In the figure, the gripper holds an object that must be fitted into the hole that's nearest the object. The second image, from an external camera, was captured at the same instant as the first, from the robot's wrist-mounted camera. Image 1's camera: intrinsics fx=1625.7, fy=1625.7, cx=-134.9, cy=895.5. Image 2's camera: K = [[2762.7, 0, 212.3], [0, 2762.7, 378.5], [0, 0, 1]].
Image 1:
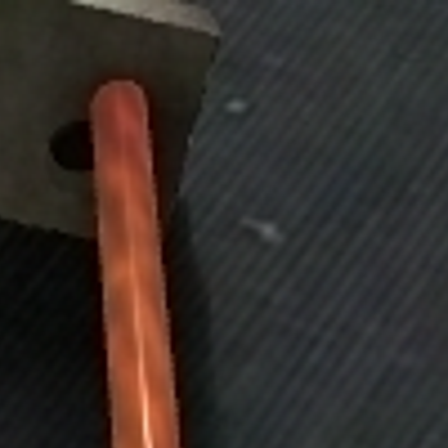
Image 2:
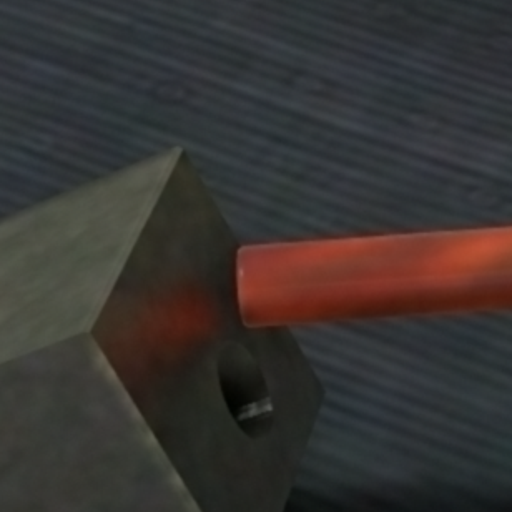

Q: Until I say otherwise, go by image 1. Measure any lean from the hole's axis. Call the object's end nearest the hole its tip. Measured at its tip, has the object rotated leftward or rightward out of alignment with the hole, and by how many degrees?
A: Leftward, 5°
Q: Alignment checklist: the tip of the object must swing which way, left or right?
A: right
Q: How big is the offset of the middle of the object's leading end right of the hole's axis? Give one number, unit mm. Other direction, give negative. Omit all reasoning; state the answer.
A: 5.8
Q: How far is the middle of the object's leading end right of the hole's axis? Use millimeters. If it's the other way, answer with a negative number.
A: 5.8
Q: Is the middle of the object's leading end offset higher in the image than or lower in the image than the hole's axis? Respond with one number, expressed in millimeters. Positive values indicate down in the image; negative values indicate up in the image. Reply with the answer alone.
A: -8.6
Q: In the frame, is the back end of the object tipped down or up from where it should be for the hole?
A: down
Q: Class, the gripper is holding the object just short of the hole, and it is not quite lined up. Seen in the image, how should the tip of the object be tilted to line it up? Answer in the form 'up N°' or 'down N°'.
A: down 23°
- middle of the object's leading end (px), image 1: (118, 104)
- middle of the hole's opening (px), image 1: (77, 158)
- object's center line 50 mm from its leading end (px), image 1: (134, 302)
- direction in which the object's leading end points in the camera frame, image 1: [0.04, -0.83, 0.55]
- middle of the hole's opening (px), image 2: (245, 390)
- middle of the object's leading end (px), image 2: (241, 286)
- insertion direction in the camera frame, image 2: [-0.85, 0.31, 0.43]
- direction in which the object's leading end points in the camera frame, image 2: [-0.99, 0.07, 0.13]
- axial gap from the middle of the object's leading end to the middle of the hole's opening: 3.9 mm
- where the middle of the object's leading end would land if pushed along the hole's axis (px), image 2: (210, 298)
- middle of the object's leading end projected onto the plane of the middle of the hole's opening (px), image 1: (118, 101)
